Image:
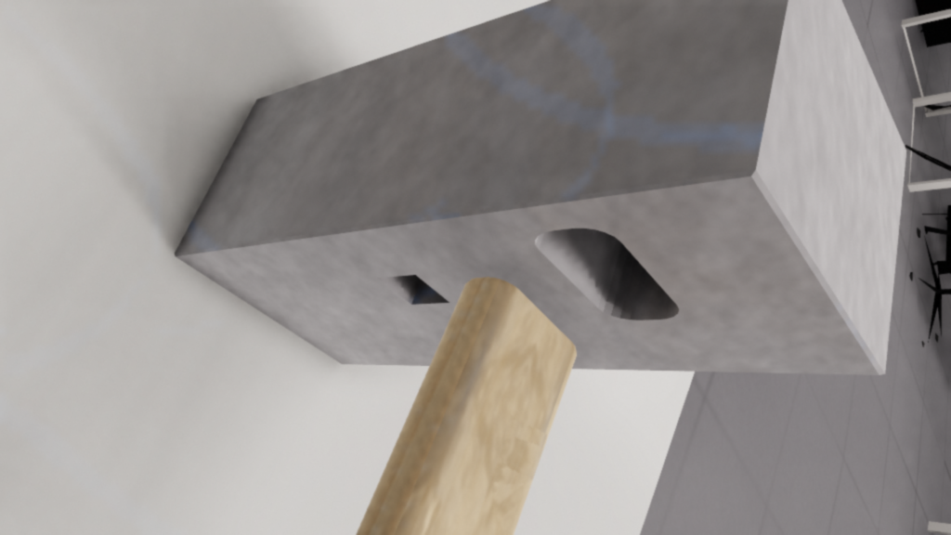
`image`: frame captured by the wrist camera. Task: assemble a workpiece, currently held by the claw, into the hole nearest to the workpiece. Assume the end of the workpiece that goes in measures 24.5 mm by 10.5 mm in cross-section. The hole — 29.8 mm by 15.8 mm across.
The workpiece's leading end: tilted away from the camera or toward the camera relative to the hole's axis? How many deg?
away, 1 deg
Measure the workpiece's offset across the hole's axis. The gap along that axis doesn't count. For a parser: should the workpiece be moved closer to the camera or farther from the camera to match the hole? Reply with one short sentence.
It should be moved closer to the camera.
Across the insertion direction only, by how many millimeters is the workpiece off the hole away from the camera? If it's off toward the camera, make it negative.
+1.1 mm
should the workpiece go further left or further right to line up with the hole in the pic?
further right
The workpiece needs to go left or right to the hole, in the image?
Right
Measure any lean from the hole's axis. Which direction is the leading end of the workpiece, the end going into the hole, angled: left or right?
right
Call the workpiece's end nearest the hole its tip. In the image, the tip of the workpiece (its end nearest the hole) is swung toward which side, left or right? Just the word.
right
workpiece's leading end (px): (524, 315)
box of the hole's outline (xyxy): [522, 224, 689, 320]
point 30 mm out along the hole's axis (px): (563, 446)
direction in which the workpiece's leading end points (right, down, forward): [0.36, -0.82, 0.44]
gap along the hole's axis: 10.5 mm
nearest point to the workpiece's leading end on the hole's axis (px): (593, 333)
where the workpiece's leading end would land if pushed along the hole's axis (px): (541, 261)
